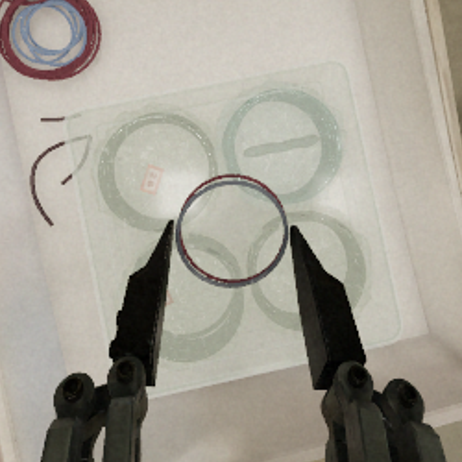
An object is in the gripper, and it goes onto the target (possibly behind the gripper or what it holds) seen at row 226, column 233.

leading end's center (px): (232, 234)
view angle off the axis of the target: 12°
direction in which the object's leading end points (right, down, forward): [-0.05, -0.15, 0.99]

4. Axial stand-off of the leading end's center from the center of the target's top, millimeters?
Unclear when looking along the axis: probably 11 to 30 mm. A side view would help.
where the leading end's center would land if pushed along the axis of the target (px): (230, 225)
